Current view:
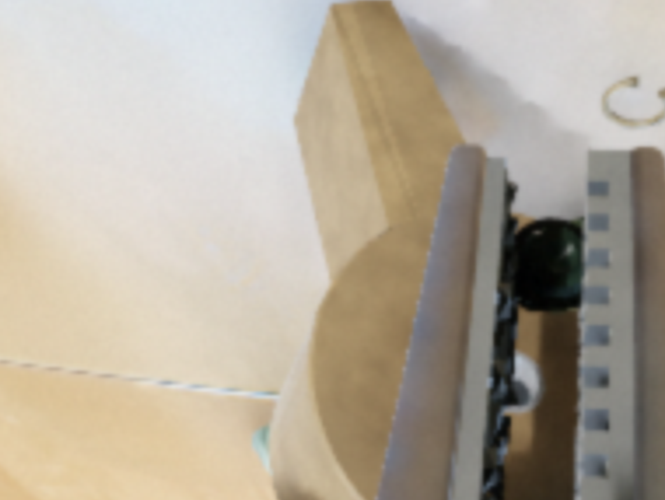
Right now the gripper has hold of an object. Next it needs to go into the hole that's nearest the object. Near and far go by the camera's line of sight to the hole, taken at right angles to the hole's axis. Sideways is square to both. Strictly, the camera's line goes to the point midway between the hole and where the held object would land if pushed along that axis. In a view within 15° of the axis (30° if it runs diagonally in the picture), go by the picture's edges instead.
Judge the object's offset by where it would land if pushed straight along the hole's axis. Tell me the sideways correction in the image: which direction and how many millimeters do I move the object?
Right, 4.7 mm
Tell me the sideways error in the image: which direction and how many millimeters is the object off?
Left, 4.7 mm
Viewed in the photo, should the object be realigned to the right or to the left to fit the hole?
Right
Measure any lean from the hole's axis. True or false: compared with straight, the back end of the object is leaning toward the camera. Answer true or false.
true
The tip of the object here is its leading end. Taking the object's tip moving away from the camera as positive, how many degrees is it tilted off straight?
12°
